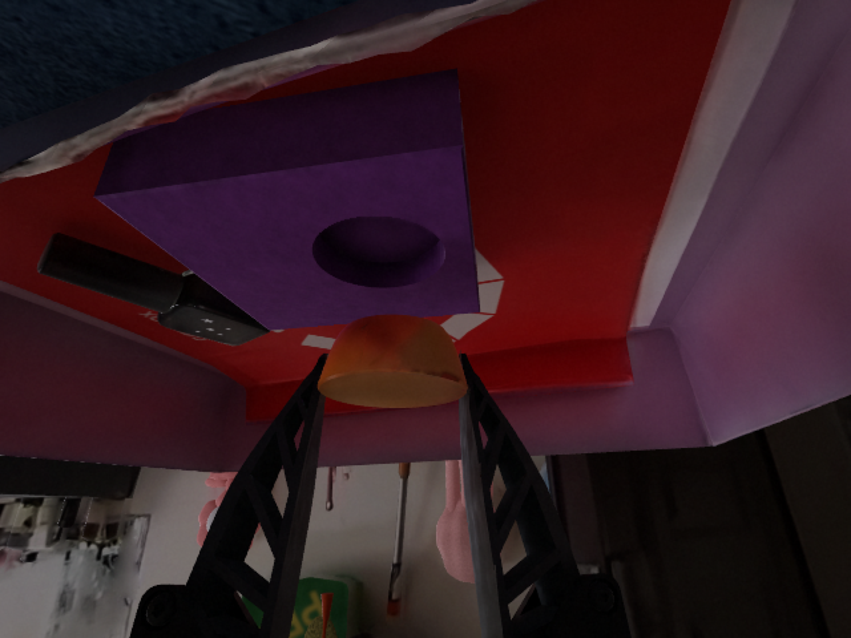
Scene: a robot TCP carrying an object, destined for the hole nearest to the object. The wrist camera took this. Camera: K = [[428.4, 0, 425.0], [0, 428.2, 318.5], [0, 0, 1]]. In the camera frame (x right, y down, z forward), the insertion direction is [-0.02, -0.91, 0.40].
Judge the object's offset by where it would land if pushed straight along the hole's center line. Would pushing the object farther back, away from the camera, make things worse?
Yes
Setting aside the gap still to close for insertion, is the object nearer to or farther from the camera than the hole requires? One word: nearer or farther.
farther
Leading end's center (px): (395, 335)
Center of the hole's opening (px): (379, 256)
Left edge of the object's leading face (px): (339, 333)
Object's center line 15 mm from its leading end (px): (393, 387)
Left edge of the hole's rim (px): (312, 255)
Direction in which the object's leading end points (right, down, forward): [0.00, -0.92, 0.40]
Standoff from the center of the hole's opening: 23 mm
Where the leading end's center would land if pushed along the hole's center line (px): (395, 264)
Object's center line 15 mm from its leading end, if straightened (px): (394, 386)
